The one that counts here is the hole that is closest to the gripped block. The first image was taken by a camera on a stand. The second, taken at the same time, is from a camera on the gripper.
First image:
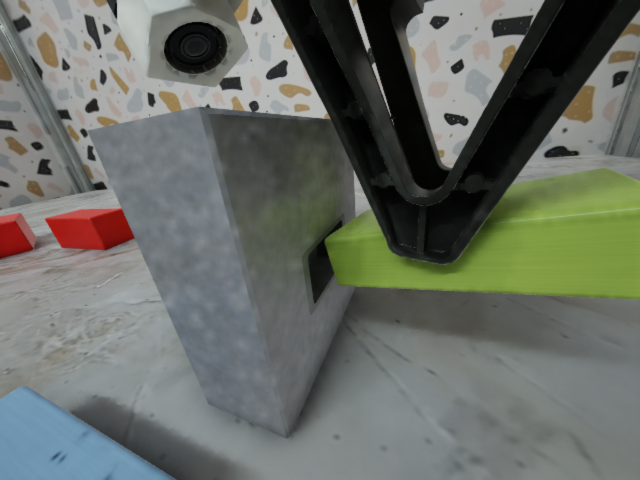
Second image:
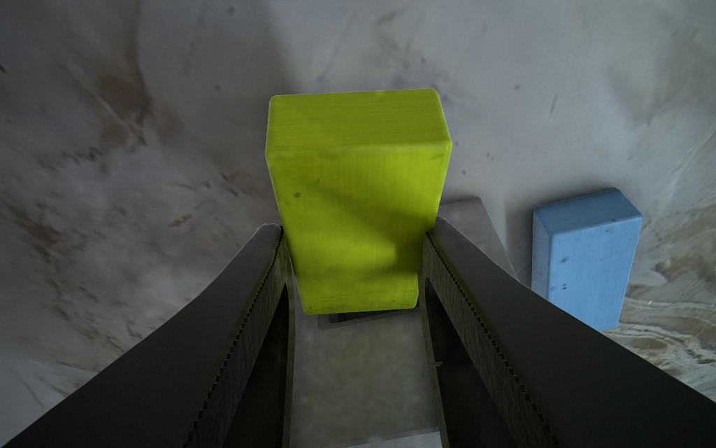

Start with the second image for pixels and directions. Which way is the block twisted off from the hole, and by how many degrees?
Clockwise, 1.6°
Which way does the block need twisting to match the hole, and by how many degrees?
Counterclockwise, 1.6°
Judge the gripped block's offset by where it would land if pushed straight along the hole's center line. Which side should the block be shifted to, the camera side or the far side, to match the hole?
The far side, 2.1 mm.
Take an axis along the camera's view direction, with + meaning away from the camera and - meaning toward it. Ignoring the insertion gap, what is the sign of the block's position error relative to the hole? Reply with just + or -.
-
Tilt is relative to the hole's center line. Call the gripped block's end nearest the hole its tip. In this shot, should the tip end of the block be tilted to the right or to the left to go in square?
It should be tilted to the right.
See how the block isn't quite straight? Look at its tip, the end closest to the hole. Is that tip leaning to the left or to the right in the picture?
Left
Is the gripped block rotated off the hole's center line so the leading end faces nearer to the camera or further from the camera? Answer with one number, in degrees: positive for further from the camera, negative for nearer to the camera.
15.7
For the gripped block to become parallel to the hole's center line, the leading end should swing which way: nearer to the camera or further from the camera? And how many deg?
Nearer, 15.7°
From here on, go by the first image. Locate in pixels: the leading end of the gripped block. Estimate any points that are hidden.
[352, 243]
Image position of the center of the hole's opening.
[329, 256]
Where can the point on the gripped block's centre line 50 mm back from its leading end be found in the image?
[572, 225]
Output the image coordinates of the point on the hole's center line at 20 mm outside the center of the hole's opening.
[393, 262]
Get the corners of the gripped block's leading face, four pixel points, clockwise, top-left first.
[321, 239], [365, 209], [375, 247], [336, 287]
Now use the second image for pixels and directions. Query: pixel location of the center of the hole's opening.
[379, 291]
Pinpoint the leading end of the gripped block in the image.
[358, 287]
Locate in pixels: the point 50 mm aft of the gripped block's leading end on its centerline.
[357, 153]
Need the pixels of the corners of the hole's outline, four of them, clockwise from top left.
[328, 281], [427, 260], [438, 302], [328, 324]
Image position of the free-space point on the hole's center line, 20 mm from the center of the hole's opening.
[364, 240]
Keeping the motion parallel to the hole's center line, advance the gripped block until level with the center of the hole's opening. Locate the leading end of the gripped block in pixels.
[363, 302]
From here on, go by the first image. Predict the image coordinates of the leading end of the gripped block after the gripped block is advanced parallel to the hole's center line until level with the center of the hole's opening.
[334, 242]
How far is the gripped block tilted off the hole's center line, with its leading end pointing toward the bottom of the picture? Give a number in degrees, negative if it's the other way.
7.0
